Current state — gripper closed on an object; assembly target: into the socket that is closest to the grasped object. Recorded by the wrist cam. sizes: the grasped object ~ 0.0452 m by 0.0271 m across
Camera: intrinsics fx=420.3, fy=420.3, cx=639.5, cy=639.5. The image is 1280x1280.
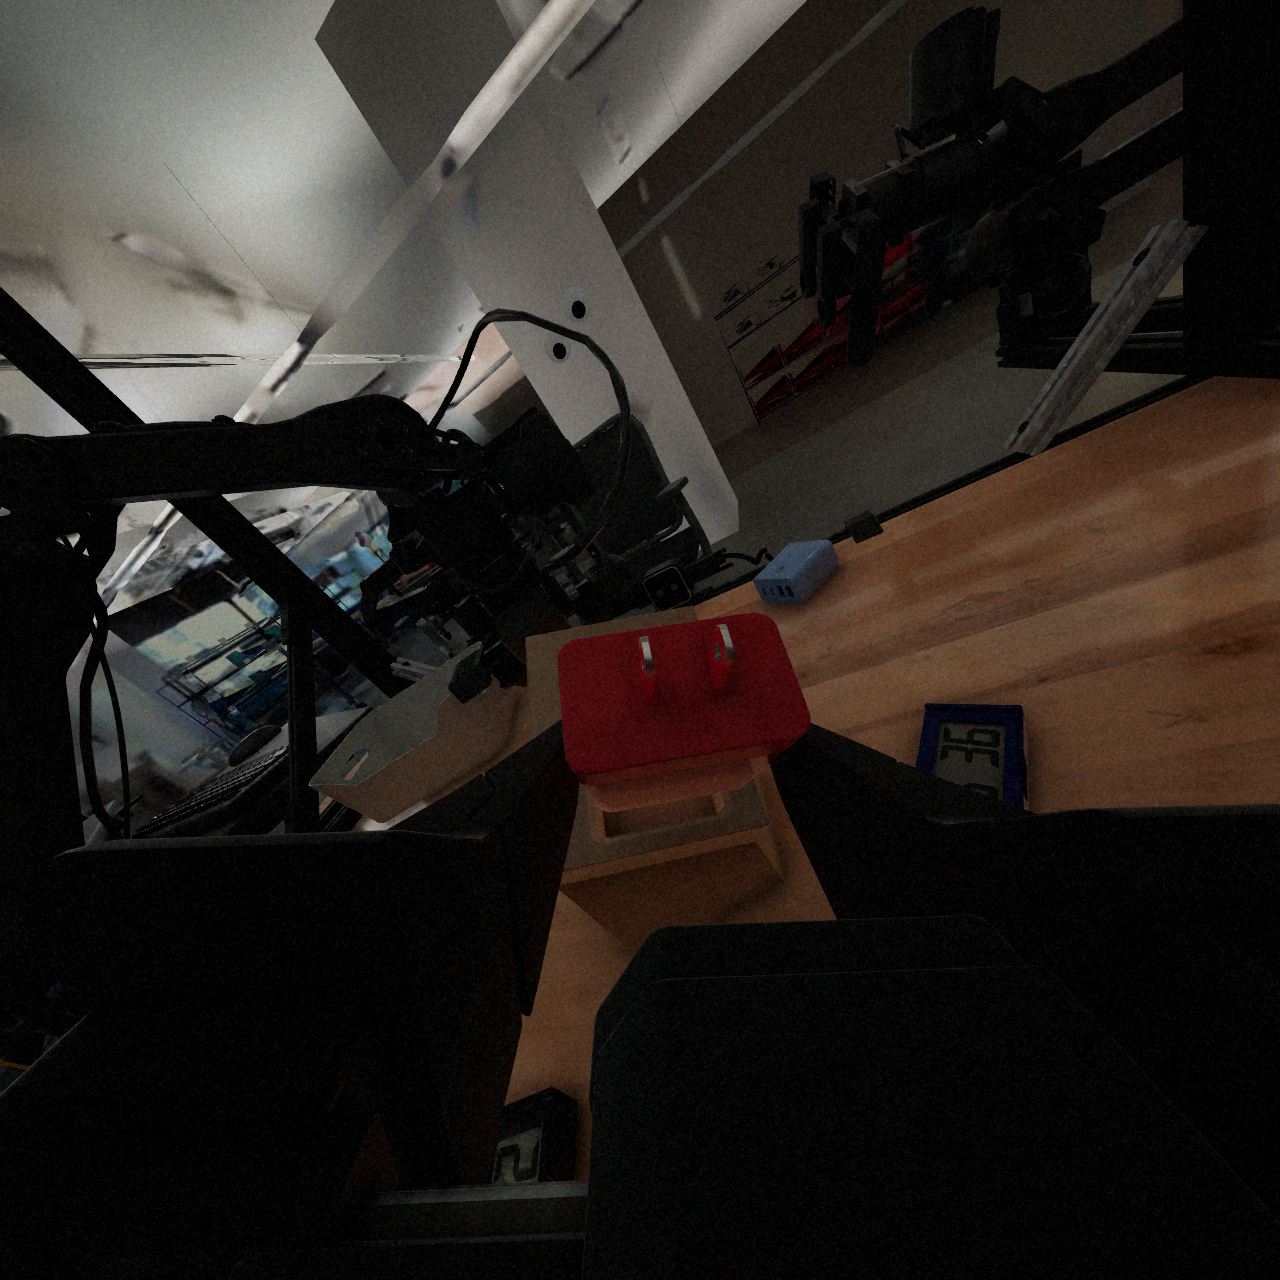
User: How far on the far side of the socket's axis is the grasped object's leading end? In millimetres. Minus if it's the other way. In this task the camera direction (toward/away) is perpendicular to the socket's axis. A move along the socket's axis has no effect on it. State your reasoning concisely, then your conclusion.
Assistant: Leading end at (665, 754), socket at (655, 785)
Gap along the axis ≈ 35.0 mm
Pushed straight in, it lands at (666, 787)
Its miss has a component of 2.9 px closer to the camera
Scale that way ≈ 2.73 px/mm
Offset = 2.9 / 2.73 = 1.1 mm
Final answer: -1.1

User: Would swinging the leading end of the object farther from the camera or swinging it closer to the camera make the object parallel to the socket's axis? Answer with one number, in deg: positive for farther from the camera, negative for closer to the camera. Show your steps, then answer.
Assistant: Leading end at (665, 754)
50 mm back along its center line: (677, 694)
If it were straight, that would be at (663, 670)
The difference has a component of 24.5 px closer to the camera
At about 4.3 px/mm, that's 24.5 / 4.3 = 5.7 mm
Its tail end leans asin(5.7 / 50) = 7° that way, so its leading end points farther from the camera
Final answer: -7

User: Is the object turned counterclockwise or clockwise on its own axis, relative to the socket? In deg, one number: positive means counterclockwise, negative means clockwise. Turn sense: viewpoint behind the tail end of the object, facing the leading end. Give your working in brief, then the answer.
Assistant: Across its leading end, its midline runs from (592, 767) to (737, 742)
Matched to the socket, that would run from (592, 769) to (737, 740)
So it's rolled about 1° clockwise
Final answer: -1

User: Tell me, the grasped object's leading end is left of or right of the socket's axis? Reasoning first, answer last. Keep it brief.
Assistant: Leading end at (665, 754), socket at (655, 785)
Gap along the axis ≈ 35.0 mm
Pushed straight in, it lands at (666, 787)
Its miss has a component of 11.3 px right
Scale that way ≈ 2.68 px/mm
Offset = 11.3 / 2.68 = 4.2 mm
Final answer: Right

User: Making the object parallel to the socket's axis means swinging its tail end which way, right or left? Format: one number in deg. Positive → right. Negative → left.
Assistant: -3

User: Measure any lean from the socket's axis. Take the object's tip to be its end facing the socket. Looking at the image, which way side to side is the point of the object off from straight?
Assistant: Left

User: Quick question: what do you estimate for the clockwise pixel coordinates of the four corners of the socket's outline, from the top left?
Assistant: (589, 761), (705, 737), (727, 811), (599, 840)

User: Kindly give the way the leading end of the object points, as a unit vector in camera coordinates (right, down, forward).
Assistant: [0.01, 0.48, 0.88]

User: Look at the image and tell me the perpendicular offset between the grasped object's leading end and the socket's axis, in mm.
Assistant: 4.4
